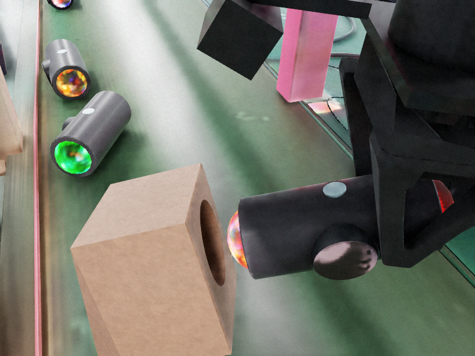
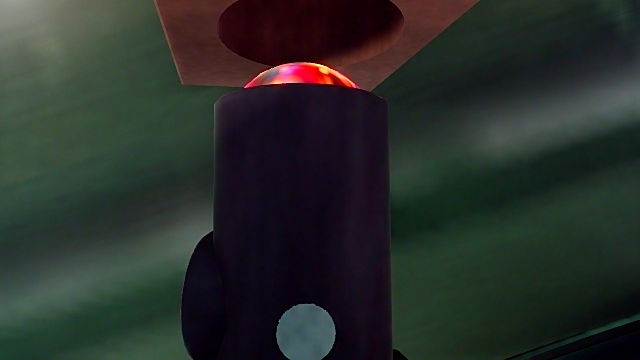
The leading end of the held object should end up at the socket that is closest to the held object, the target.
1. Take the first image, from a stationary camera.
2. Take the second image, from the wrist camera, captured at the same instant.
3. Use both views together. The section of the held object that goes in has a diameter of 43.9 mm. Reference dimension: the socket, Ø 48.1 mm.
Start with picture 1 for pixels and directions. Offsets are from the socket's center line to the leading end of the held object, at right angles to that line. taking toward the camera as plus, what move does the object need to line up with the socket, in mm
-2.4 mm

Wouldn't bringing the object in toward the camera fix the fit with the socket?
No

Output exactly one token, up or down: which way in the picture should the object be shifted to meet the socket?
up

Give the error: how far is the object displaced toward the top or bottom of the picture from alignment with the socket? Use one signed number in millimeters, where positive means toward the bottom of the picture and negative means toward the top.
+1.4 mm

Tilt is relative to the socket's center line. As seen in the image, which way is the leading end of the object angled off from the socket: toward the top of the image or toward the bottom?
top

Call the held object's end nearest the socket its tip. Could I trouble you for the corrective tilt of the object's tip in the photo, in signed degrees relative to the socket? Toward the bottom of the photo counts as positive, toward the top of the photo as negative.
+2°
